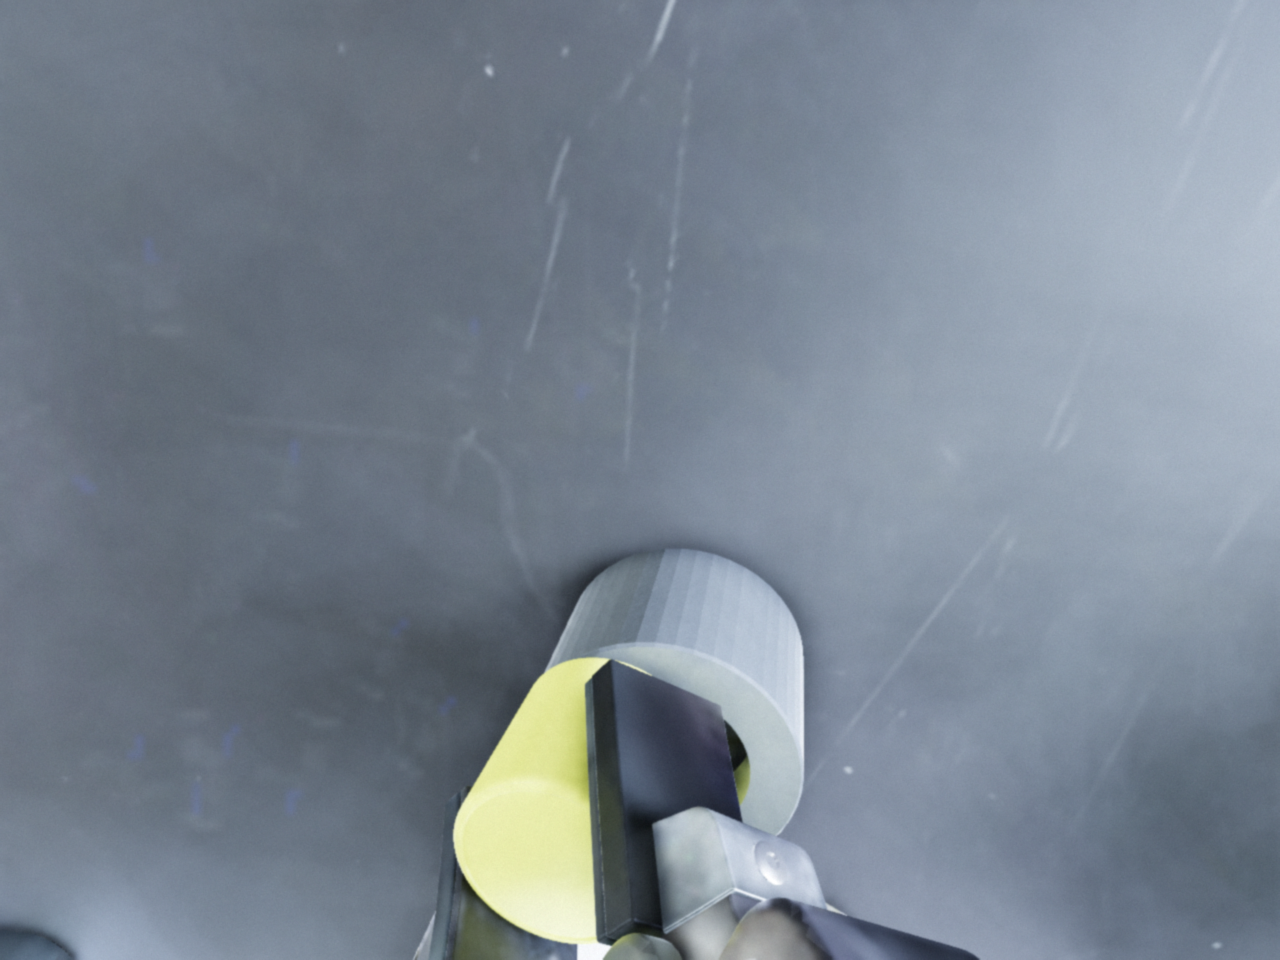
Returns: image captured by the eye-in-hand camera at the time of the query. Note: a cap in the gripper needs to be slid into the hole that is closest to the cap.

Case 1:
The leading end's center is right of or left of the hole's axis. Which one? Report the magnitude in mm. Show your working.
Leading end at [608, 732], hole at [658, 765]
Gap along the axis ≈ 1.4 mm
Pushed straight in, it lands at [610, 727]
Its miss has a component of 56.1 px left
Scale that way ≈ 5.83 px/mm
Offset = 56.1 / 5.83 = 9.6 mm
Final answer: 9.6 mm left

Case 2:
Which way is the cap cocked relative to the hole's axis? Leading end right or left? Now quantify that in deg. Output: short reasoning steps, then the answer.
Leading end at [608, 732]
20 mm back along its center line: [570, 820]
If it were straight, that would be at [580, 822]
The difference has a component of 10.0 px left
At about 6.75 px/mm, that's 10.0 / 6.75 = 1.5 mm
Its tail end leans asin(1.5 / 20) = 4° that way, so its leading end points right
Final answer: 4 degrees right

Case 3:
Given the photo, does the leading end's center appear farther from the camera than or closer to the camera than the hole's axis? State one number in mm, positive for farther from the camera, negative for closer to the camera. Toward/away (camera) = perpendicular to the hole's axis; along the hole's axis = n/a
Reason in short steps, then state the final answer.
Leading end at [608, 732], hole at [658, 765]
Gap along the axis ≈ 1.4 mm
Pushed straight in, it lands at [610, 727]
Its miss has a component of 22.9 px closer to the camera
Scale that way ≈ 4.53 px/mm
Offset = 22.9 / 4.53 = 5.1 mm
Final answer: -5.1
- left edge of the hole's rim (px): [571, 739]
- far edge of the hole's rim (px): [639, 830]
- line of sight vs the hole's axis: 43 degrees
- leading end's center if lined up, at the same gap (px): [657, 771]
